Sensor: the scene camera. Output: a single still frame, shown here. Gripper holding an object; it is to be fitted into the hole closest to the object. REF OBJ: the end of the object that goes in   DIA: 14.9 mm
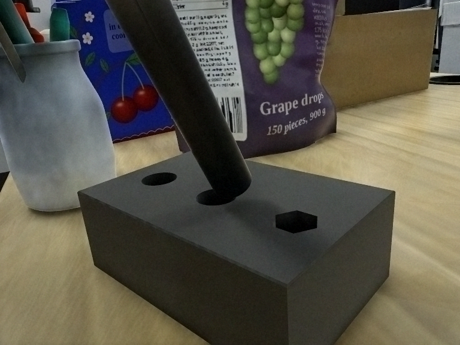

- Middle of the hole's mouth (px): [216, 196]
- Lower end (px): [233, 184]
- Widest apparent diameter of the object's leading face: 40 px
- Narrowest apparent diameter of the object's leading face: 26 px
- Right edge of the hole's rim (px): [237, 194]
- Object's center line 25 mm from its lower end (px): [206, 133]
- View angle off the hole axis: 66°
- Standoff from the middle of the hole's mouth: 7.4 mm
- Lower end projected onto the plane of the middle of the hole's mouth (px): [234, 202]
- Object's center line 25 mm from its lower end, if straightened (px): [227, 118]
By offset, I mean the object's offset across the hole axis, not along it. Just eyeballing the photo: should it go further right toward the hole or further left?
It should go further left.
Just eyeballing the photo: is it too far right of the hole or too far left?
It's too far right.
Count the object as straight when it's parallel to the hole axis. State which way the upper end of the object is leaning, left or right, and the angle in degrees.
Left, 18 degrees
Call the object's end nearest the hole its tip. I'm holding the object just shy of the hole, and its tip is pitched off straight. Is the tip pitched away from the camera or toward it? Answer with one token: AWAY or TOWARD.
AWAY
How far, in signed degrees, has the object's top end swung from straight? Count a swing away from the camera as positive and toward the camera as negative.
-20°
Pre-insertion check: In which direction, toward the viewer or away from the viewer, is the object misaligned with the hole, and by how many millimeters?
Toward the viewer, 7.2 mm
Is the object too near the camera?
Yes
